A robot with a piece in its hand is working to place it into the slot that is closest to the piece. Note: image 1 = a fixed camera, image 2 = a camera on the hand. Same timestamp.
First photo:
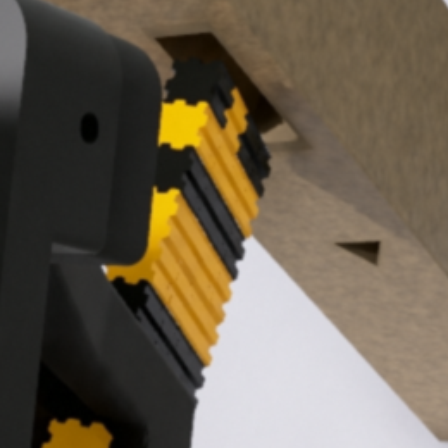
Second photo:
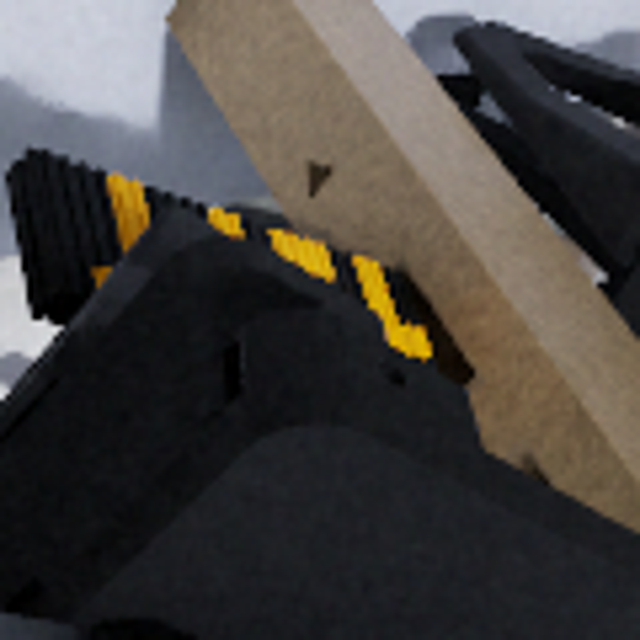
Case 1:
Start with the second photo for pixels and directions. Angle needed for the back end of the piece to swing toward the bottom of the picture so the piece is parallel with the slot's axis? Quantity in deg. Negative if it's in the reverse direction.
3

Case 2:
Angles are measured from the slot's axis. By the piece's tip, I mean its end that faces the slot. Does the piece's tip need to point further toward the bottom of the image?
No

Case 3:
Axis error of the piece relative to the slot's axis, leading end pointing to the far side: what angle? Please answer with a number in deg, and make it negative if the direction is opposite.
1

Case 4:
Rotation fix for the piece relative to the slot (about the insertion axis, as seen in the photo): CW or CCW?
CCW

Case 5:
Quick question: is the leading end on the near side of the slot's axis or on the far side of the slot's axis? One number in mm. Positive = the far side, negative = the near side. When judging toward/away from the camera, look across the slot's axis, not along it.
0

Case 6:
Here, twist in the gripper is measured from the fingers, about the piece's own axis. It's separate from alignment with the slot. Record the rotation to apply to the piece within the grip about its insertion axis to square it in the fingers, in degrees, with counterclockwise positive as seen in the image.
+10°

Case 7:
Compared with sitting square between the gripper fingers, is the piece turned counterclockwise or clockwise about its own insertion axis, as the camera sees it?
Clockwise
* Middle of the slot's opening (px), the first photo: (229, 90)
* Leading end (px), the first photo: (225, 106)
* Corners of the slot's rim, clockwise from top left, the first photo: (153, 37), (211, 31), (301, 140), (245, 144)
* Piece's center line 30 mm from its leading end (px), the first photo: (159, 307)
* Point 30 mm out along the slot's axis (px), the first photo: (170, 287)
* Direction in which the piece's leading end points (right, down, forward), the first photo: [0.25, -0.88, 0.40]
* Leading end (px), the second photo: (410, 339)
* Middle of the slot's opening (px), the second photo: (423, 338)
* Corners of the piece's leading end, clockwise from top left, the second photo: (375, 292), (405, 270), (447, 390), (416, 411)
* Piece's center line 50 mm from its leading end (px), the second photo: (184, 274)
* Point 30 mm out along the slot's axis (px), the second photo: (294, 310)
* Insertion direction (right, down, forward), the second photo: [0.72, 0.25, 0.65]
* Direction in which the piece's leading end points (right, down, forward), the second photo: [0.70, 0.29, 0.65]
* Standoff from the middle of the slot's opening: 3 mm
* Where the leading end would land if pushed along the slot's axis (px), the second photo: (422, 342)
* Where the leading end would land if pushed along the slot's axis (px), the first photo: (231, 88)
